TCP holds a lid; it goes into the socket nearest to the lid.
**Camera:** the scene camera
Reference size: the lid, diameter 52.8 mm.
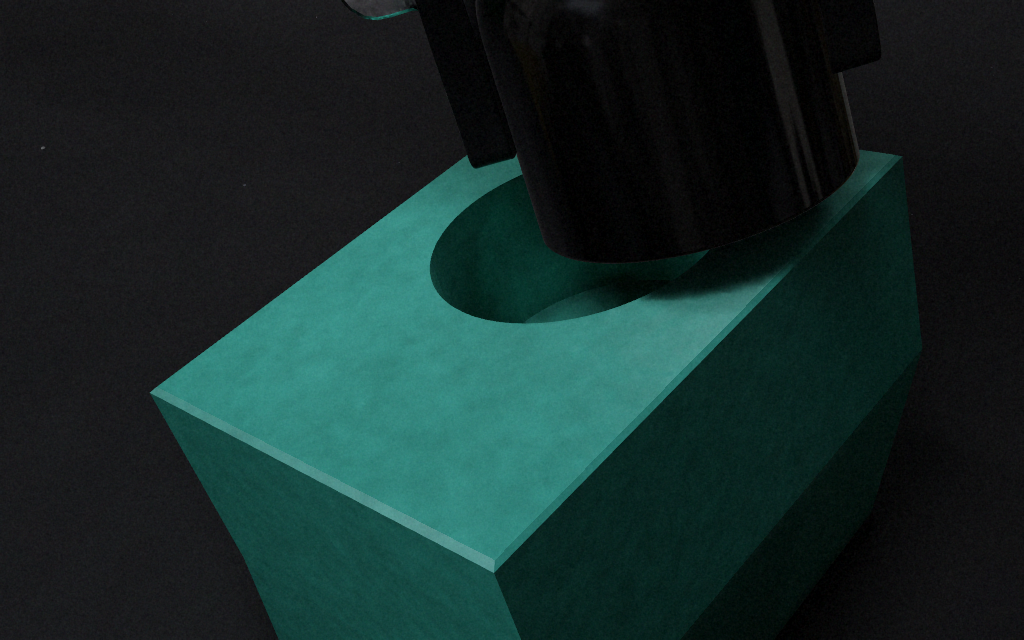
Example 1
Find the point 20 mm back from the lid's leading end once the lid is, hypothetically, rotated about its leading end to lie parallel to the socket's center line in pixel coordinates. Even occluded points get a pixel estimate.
[672, 81]
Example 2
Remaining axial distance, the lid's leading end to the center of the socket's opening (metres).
0.006 m
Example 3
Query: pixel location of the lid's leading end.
[696, 190]
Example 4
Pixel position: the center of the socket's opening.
[576, 229]
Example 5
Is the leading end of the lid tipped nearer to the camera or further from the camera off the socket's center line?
nearer
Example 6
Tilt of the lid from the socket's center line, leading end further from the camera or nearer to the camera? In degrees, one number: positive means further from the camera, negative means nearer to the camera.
-10.5
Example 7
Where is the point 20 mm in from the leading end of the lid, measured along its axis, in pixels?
[665, 75]
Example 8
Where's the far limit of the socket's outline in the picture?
[564, 159]
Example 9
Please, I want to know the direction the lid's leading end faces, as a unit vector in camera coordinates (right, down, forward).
[0.30, 0.87, 0.39]
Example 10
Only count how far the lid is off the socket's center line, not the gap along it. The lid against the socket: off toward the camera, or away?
toward the camera
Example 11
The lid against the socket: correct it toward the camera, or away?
away
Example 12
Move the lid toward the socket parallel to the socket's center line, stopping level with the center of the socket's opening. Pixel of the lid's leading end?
[702, 220]
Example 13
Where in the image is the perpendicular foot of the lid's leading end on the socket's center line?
[567, 200]
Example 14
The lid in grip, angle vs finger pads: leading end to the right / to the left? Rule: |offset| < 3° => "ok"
ok
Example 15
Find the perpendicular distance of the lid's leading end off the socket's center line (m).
0.022
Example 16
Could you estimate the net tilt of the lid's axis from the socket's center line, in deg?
10.6
